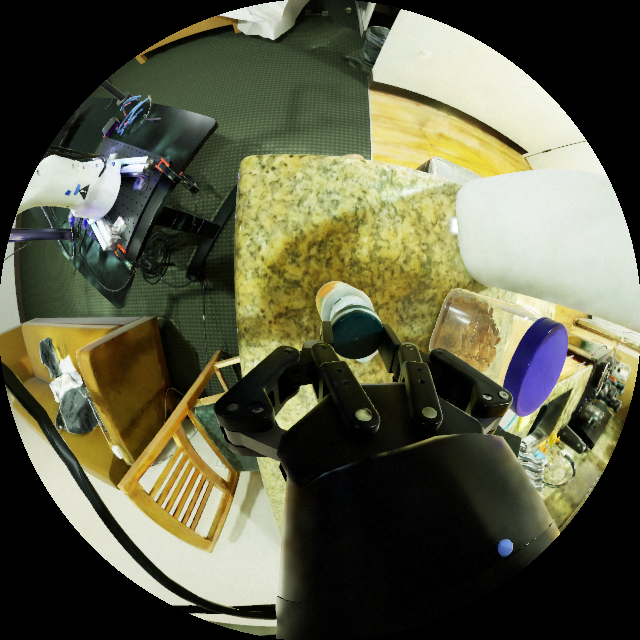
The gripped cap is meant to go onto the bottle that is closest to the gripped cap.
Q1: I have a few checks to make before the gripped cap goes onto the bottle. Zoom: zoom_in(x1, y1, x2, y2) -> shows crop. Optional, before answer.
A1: zoom_in(300, 260, 400, 360)
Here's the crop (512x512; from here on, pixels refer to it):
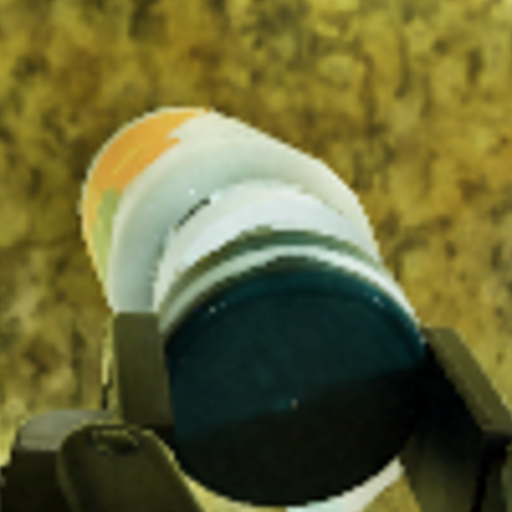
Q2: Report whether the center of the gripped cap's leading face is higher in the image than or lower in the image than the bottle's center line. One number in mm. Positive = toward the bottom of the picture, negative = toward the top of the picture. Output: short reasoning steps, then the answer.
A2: Leading end at (280, 349), bottle at (280, 315)
Gap along the axis ≈ 15.8 mm
Pushed straight on, it lands at (258, 320)
Its miss has a component of 5.4 px toward the bottom of the picture
Scale that way ≈ 5.9 px/mm
Offset = 5.4 / 5.9 = 0.9 mm
So: 0.9
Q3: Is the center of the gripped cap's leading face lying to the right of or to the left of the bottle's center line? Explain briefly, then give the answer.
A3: Leading end at (280, 349), bottle at (280, 315)
Gap along the axis ≈ 15.8 mm
Pushed straight on, it lands at (258, 320)
Its miss has a component of 21.6 px to the left
Scale that way ≈ 5.95 px/mm
Offset = 21.6 / 5.95 = 3.6 mm
So: Left
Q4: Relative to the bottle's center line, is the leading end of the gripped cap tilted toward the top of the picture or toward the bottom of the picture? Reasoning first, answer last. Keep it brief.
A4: Leading end at (280, 349)
10 mm back along its center line: (289, 386)
If it were straight, that would be at (296, 370)
The difference has a component of 17.1 px toward the bottom of the picture
At about 6.67 px/mm, that's 17.1 / 6.67 = 2.6 mm
Its tail end leans asin(2.6 / 10) = 15° that way, so its leading end points toward the top of the picture
So: Up
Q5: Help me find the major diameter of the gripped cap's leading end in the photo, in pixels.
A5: 267 px
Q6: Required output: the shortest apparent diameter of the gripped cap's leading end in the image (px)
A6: 224 px
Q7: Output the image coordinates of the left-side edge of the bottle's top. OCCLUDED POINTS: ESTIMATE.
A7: (163, 317)
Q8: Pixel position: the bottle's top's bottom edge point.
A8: (275, 425)
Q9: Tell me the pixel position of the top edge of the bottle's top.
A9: (284, 198)
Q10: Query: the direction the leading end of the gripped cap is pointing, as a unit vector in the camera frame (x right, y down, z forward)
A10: [0.01, -0.50, 0.87]
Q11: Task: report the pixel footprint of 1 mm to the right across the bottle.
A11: 5.9
